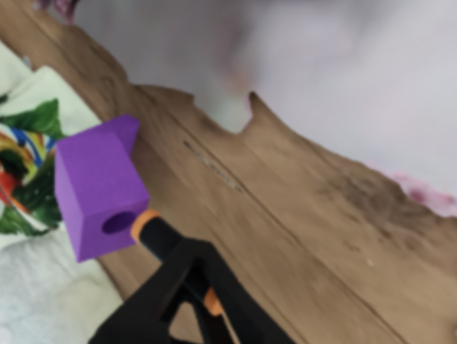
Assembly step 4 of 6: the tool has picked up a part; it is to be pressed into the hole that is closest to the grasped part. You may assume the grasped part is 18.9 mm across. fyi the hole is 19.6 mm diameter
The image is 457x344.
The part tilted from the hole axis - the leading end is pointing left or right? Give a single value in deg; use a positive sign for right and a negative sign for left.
-18

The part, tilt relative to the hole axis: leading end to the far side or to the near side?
Far side

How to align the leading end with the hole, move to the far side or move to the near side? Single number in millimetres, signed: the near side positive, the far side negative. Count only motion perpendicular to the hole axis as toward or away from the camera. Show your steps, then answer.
Leading end at [144, 223], hole at [118, 222]
Gap along the axis ≈ 5.6 mm
Pushed straight in, it lands at [139, 215]
Its miss has a component of 3.2 px to the far side
Scale that way ≈ 0.87 px/mm
Offset = 3.2 / 0.87 = 3.7 mm
Answer: 3.7
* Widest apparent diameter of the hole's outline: 37 px
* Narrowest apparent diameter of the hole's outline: 17 px
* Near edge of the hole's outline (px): [114, 214]
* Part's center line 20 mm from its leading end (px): [169, 246]
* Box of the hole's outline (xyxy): [101, 211, 135, 233]
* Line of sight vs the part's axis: 59 degrees
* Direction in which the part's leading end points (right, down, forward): [-0.67, -0.39, 0.63]
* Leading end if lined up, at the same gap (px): [122, 231]
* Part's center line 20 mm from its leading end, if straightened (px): [160, 256]
